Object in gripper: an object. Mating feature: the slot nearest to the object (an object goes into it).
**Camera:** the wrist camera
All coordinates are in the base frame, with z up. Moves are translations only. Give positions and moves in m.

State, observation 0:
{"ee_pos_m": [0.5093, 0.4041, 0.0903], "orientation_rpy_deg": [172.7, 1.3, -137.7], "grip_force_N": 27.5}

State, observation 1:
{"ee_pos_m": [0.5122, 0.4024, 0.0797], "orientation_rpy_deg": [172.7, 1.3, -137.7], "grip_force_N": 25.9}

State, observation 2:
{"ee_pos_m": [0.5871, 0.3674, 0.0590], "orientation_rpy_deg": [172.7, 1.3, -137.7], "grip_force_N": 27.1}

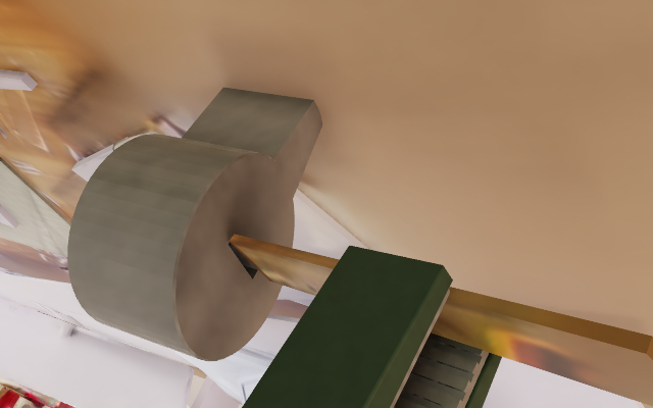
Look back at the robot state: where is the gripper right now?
[0.5871, 0.3674, 0.0590]

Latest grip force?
27.1 N

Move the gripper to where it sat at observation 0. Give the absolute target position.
[0.5093, 0.4041, 0.0903]
